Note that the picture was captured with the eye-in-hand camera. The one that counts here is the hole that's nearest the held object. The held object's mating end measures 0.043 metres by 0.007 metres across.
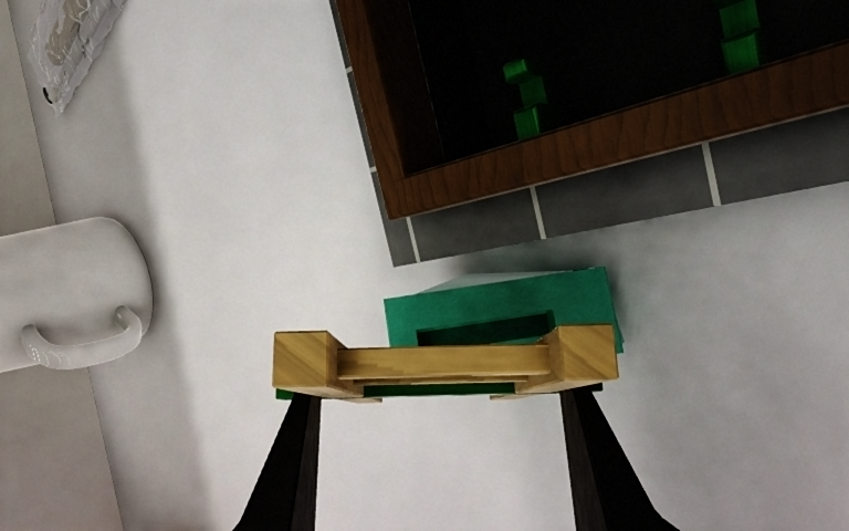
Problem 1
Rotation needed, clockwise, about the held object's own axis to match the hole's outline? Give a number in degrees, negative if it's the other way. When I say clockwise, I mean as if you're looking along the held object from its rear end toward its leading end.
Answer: -7
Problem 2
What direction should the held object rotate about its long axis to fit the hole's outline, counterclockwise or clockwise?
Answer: counterclockwise
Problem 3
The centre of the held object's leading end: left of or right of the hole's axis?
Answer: left
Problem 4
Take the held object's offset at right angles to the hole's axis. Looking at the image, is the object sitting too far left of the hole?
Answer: Yes
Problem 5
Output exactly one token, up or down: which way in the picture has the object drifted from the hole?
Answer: down
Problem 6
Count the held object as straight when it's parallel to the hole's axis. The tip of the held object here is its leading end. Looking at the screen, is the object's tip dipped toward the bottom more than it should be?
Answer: Yes
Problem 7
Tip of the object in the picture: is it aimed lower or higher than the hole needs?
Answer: lower
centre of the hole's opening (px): x=486, y=331
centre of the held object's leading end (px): x=435, y=388
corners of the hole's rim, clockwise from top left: x=415, y=329, x=552, y=309, x=557, y=333, x=419, y=354
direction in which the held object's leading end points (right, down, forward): [0.01, 0.25, 0.97]
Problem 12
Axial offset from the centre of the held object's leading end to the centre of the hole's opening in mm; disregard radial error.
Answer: Hard to tell from nearly end-on: about 16 to 36 mm. A side view would help.
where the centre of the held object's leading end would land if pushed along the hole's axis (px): x=435, y=388
